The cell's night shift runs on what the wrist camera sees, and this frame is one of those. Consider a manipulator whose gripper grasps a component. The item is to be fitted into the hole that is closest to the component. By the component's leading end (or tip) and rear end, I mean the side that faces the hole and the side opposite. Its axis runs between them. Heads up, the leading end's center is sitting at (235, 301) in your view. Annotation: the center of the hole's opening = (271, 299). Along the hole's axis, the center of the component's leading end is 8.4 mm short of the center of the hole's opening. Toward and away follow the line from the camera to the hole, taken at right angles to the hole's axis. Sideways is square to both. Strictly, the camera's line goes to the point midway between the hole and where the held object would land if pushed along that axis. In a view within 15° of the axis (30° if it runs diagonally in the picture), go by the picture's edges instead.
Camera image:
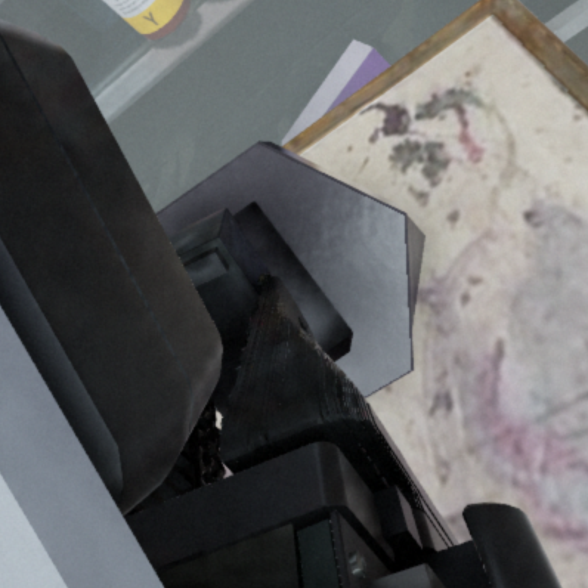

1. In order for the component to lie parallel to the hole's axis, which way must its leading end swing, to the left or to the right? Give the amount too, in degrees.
Right, 13 deg
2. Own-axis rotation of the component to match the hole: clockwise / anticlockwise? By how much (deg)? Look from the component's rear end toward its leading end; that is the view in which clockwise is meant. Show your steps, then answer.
Across its leading end, its midline runs from (193, 320) to (279, 281)
Matched to the hole, that would run from (197, 325) to (276, 276)
So it's rolled about 8° clockwise
So: Anticlockwise, 8 deg
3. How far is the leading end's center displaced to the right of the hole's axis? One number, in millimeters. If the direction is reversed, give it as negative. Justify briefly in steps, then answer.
Leading end at (235, 301), hole at (271, 299)
Gap along the axis ≈ 8.4 mm
Pushed straight in, it lands at (241, 293)
Its miss has a component of 29.5 px to the left
Scale that way ≈ 3.12 px/mm
Offset = 29.5 / 3.12 = 9.5 mm
So: -9.5
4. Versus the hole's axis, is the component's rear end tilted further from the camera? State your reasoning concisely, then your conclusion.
Leading end at (235, 301)
20 mm back along its center line: (229, 341)
If it were straight, that would be at (220, 324)
The difference has a component of 11.9 px further from the camera
At about 3.52 px/mm, that's 11.9 / 3.52 = 3.4 mm
Its rear end leans asin(3.4 / 20) = 10° that way, so its leading end points nearer to the camera
So: Yes
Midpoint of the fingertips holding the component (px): (233, 312)
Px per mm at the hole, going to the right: 3.1
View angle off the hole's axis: 19 deg
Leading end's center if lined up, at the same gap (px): (267, 308)
